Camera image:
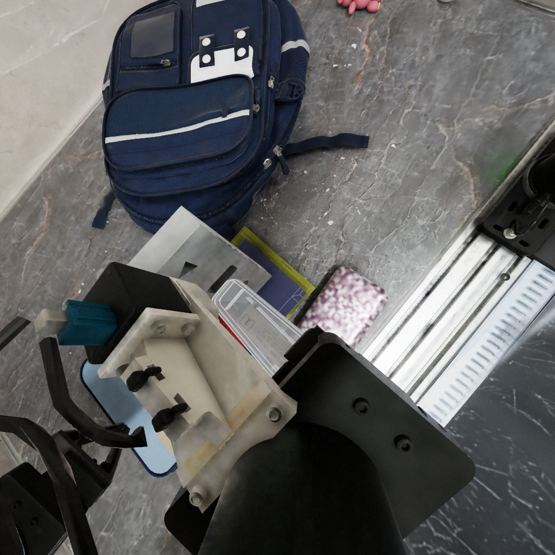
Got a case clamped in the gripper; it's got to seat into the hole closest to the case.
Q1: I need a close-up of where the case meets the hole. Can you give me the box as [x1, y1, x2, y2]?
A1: [170, 250, 300, 380]
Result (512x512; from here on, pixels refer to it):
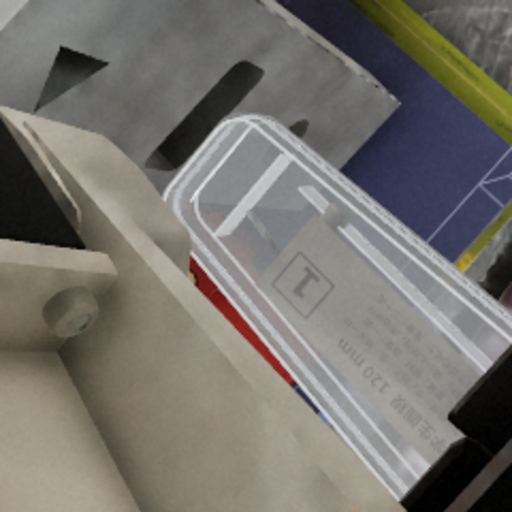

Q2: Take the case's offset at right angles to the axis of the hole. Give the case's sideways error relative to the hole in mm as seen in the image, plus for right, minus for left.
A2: -6 mm

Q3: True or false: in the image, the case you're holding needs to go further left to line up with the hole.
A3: False

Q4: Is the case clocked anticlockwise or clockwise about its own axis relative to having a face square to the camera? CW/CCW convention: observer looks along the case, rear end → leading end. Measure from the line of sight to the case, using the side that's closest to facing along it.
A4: Anticlockwise

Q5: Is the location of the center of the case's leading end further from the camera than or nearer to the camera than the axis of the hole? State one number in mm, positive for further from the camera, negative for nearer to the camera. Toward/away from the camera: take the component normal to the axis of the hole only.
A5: -8

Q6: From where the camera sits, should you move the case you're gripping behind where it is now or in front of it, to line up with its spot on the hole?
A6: Behind

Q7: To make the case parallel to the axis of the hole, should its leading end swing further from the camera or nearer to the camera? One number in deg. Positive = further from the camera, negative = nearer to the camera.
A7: 0

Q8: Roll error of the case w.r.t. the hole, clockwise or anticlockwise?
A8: Anticlockwise
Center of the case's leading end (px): (205, 153)
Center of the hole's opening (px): (206, 117)
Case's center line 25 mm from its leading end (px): (283, 231)
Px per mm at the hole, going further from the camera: 1.6
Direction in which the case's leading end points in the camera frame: [-0.72, -0.66, 0.22]
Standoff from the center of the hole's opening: 9 mm
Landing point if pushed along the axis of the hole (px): (177, 125)
